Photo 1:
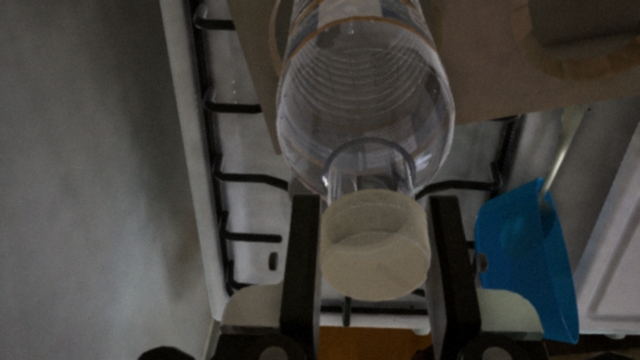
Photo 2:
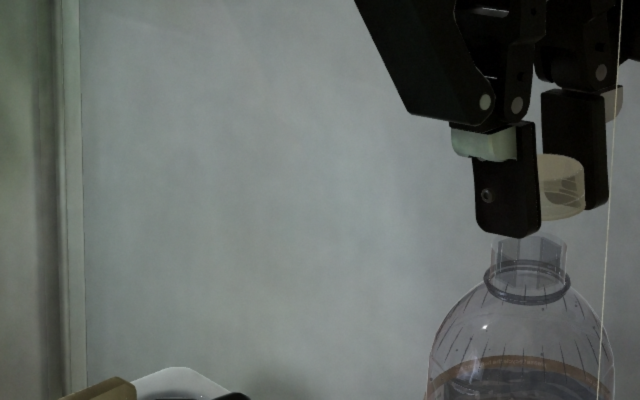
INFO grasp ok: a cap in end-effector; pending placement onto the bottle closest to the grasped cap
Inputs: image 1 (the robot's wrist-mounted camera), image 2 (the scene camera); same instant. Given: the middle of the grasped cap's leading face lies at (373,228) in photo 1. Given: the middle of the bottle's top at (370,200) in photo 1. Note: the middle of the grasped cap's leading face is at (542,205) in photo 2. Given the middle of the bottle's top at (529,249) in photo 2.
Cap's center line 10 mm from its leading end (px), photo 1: (375,258)
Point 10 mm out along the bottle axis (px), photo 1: (372,223)
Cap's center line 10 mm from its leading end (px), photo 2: (542,176)
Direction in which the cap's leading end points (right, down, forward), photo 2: [0.04, 0.94, 0.35]
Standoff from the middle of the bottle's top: 1.71 cm
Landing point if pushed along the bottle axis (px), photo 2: (539,253)
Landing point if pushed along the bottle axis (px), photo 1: (370,188)
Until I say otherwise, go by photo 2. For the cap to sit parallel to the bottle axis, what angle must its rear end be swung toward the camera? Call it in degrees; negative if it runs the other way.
4
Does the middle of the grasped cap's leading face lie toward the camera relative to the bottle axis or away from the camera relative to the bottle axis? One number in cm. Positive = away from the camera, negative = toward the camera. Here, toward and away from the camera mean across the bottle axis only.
-0.24
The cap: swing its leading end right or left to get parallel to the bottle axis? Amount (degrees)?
Left, 4°
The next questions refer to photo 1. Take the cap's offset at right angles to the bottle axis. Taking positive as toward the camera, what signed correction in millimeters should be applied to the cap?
-4.1 mm
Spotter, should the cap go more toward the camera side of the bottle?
No
